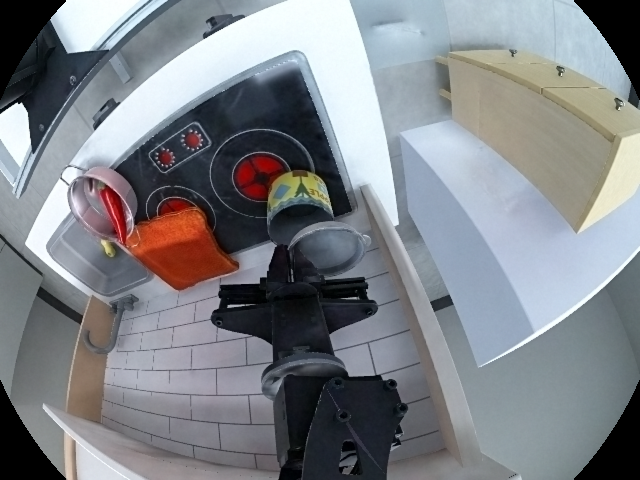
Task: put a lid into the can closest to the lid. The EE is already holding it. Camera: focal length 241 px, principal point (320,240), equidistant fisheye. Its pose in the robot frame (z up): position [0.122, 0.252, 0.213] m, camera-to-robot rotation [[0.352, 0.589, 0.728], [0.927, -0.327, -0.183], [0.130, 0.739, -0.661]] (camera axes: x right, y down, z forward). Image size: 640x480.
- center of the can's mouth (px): (301,229)
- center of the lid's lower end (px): (325,246)
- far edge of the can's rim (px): (305,249)
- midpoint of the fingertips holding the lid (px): (289,256)
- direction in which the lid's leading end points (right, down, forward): [-0.13, -0.75, 0.65]
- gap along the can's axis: 28.8 mm
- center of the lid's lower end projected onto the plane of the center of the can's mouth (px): (320,222)
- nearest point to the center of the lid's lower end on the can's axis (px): (304,253)
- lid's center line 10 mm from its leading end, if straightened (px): (326,256)
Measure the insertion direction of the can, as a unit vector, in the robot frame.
[0.00, 0.00, -1.00]
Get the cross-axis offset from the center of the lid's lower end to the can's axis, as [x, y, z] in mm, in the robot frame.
[0.0, -18.7, 0.0]
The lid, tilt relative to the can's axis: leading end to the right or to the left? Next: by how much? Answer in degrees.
0°
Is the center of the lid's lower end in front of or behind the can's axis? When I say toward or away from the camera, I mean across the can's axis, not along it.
in front
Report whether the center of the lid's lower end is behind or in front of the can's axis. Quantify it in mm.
in front, 5.3 mm
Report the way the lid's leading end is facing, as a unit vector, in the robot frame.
[-0.01, 0.00, -1.00]
